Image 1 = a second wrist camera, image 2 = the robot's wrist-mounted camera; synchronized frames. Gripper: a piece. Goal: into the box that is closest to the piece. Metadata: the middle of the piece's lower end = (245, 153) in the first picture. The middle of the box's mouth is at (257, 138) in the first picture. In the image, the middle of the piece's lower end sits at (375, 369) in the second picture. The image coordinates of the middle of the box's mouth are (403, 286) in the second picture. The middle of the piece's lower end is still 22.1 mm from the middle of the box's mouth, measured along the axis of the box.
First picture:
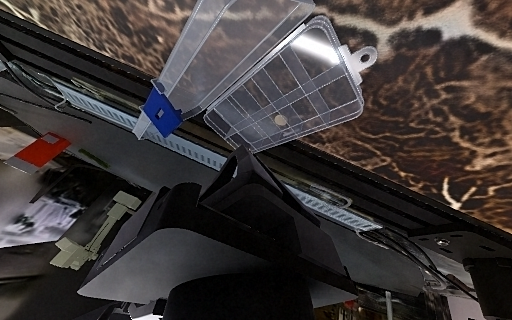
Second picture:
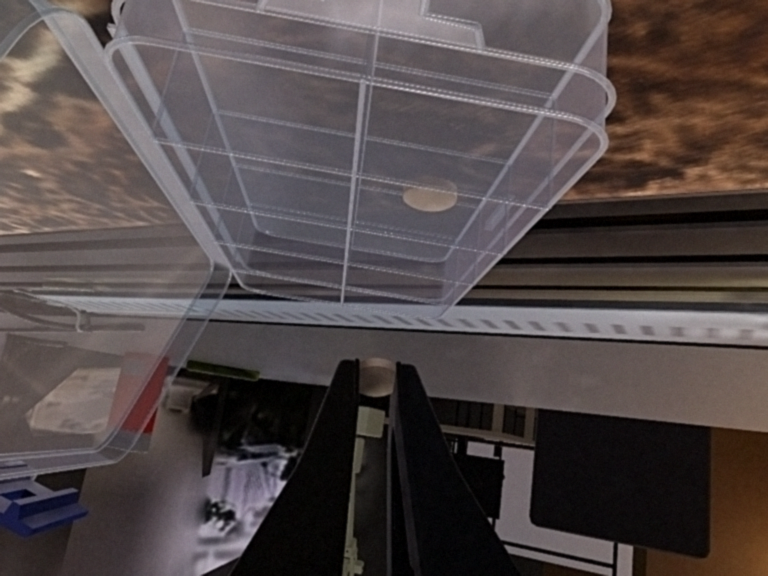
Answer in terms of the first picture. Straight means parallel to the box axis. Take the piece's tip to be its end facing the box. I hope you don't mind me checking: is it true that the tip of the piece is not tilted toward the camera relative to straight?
Yes

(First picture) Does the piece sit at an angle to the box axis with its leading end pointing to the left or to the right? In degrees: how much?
left, 19°

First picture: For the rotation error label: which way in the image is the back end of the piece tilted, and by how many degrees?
Right, 19°

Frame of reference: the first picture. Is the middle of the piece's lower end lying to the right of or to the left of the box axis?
left

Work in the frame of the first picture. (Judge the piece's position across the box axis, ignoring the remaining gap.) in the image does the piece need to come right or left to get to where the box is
right

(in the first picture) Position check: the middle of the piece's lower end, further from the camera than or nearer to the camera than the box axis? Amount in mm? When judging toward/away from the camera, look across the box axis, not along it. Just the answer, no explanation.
nearer, 1.5 mm
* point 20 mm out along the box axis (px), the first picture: (249, 154)
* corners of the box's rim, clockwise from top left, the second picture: (347, 264), (472, 284), (452, 304), (344, 287)
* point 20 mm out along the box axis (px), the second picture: (393, 363)
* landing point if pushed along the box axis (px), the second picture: (388, 284)
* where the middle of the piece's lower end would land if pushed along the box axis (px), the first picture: (254, 135)

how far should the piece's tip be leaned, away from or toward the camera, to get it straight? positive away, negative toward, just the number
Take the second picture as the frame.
-33°

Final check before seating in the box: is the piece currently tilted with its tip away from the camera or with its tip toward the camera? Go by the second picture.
It is tilted with its tip 33° away from the camera.
